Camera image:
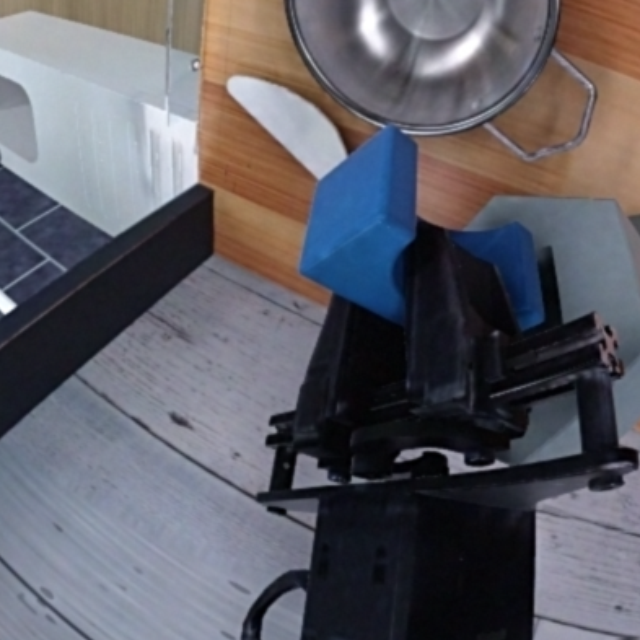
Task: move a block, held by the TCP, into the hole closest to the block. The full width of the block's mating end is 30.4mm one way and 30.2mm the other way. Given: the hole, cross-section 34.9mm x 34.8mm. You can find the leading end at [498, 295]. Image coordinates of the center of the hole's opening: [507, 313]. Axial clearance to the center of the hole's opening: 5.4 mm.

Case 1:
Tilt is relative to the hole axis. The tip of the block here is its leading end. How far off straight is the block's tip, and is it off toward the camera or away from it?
4.5°, toward the camera

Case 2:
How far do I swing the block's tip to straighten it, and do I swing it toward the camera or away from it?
4.5°, away from the camera

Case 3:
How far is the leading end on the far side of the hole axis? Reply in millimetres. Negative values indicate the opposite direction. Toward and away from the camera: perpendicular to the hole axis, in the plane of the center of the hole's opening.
+2.8

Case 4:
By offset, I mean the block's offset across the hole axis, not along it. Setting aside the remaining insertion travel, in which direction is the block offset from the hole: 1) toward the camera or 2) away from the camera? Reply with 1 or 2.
2

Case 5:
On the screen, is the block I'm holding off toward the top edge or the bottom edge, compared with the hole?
top

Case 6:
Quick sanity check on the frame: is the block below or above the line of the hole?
Above

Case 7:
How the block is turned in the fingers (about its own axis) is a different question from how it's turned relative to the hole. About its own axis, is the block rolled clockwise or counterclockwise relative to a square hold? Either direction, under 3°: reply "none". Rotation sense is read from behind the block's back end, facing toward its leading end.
none

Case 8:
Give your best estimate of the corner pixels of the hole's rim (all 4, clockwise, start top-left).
[458, 282], [551, 244], [567, 350], [460, 381]

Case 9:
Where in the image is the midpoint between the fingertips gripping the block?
[411, 254]

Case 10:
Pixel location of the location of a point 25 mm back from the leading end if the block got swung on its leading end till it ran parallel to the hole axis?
[449, 260]

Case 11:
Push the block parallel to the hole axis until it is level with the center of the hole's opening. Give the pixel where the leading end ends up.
[507, 301]
